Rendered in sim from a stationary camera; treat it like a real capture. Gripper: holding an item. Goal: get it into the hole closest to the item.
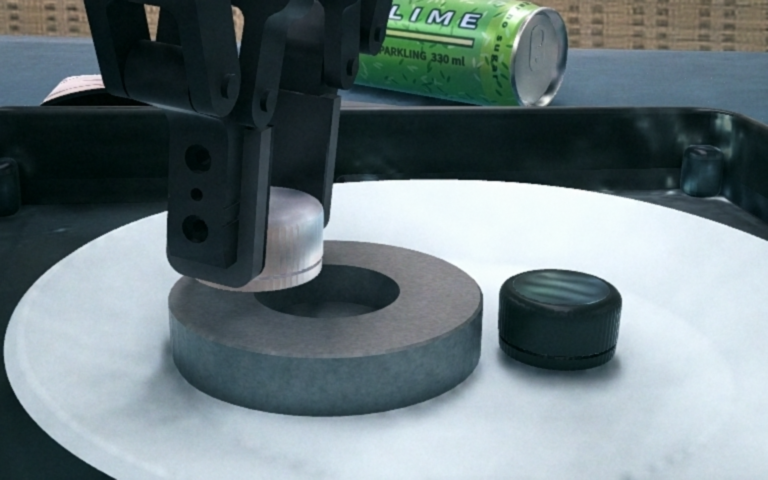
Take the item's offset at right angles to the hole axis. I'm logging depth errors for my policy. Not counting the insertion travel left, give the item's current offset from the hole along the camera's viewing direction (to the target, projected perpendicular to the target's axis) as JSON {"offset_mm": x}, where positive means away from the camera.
{"offset_mm": 8}
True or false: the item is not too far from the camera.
False
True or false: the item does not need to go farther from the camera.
True
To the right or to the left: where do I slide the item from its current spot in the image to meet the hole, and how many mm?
To the right, 17 mm
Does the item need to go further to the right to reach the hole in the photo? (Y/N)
Y
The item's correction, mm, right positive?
17 mm
